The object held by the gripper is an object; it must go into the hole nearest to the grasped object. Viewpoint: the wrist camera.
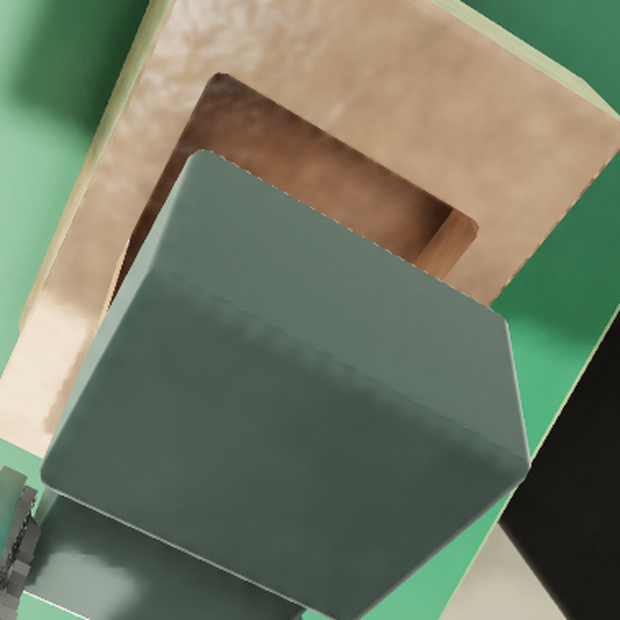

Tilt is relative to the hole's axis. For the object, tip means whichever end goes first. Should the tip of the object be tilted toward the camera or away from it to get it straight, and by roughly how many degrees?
Away from the camera, 7.2°
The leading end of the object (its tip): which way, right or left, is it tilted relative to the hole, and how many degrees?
Right, 2.0°
